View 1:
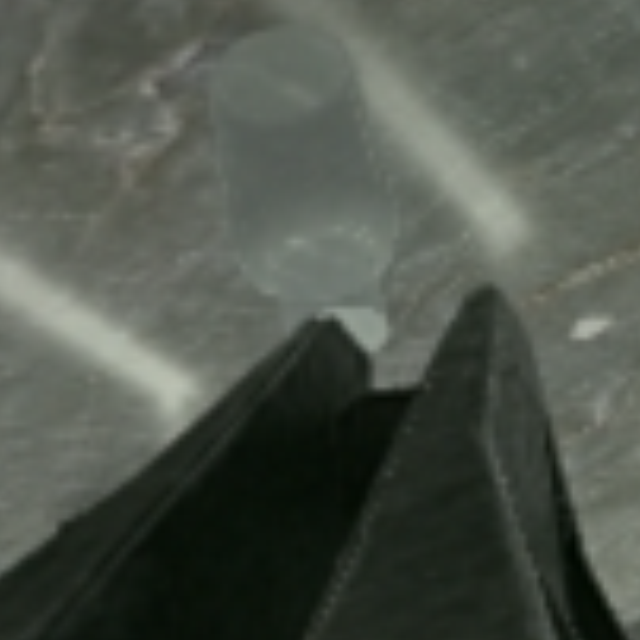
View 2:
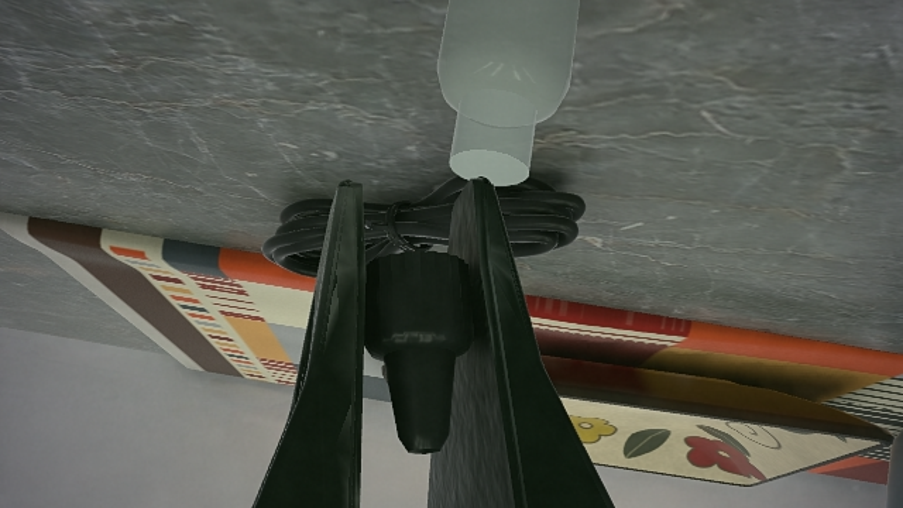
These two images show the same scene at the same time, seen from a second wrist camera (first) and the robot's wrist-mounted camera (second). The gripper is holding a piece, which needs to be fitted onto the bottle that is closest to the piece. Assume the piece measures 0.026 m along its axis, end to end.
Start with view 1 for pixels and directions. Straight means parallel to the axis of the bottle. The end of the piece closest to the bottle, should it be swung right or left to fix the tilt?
It should be swung left.
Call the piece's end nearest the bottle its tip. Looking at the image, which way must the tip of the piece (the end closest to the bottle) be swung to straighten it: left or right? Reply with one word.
left
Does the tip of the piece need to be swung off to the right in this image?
No.
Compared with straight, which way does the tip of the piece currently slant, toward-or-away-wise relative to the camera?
Toward the camera
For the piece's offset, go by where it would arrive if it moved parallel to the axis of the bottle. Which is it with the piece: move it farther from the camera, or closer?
Move it farther from the camera, 6.7 mm.
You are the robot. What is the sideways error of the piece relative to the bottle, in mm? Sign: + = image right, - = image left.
+5.8 mm
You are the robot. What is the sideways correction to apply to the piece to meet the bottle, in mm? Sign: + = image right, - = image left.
-5.8 mm
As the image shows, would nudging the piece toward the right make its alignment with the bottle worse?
Yes
